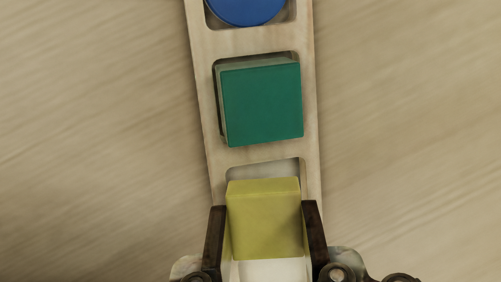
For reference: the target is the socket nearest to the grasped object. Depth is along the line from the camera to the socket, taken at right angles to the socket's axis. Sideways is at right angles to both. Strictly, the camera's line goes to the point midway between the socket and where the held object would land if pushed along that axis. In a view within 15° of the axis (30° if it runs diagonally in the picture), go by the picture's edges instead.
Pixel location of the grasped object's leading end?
(265, 209)
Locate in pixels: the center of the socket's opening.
(269, 198)
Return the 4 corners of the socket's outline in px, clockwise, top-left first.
(224, 168), (305, 155), (309, 225), (233, 239)
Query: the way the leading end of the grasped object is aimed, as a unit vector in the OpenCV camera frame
[0.04, -0.31, 0.95]
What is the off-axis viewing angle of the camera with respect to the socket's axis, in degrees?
29
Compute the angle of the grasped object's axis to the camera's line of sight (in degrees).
28
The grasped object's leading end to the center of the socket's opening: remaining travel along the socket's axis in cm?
1.02 cm
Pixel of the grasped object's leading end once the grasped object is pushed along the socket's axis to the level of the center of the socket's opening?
(261, 199)
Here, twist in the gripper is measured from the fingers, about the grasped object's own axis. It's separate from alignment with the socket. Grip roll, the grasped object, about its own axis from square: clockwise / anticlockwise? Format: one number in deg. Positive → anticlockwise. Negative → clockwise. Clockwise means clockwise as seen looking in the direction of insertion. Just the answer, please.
0
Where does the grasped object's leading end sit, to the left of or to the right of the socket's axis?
left
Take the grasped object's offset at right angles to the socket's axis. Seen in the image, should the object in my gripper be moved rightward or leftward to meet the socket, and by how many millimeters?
Rightward, 3.7 mm
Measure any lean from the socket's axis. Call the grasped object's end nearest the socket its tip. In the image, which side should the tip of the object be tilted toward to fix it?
Left
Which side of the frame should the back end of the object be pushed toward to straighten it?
Right
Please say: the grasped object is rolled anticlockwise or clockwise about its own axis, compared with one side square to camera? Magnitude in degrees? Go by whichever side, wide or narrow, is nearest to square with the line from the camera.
5° anticlockwise
